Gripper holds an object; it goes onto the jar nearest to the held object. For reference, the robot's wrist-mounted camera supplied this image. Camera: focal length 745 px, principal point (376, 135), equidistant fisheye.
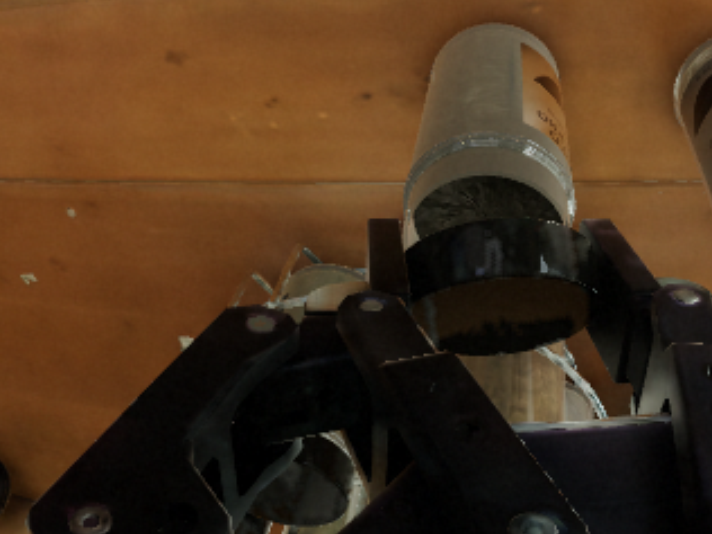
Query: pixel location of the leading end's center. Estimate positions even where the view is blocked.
(494, 268)
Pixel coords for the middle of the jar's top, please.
(486, 242)
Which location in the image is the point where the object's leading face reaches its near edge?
(504, 216)
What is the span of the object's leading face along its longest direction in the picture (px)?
200
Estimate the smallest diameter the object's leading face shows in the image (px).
90
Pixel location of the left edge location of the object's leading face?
(394, 274)
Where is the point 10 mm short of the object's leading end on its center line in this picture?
(498, 310)
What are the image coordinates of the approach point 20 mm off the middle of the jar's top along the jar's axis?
(482, 299)
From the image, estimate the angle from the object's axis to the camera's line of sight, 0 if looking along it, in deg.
63
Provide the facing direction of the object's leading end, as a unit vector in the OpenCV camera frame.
[0.00, -0.80, 0.61]
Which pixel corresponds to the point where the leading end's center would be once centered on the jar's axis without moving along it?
(484, 276)
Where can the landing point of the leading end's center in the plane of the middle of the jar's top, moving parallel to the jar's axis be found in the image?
(496, 234)
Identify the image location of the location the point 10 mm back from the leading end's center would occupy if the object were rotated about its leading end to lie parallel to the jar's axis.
(493, 299)
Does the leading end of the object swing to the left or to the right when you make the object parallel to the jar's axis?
Right
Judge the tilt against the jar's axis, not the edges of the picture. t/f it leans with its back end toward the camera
false
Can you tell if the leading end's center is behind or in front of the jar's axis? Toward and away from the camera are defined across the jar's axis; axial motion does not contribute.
In front
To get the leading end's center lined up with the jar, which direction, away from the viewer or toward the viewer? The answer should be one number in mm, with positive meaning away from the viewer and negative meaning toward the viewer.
2.6
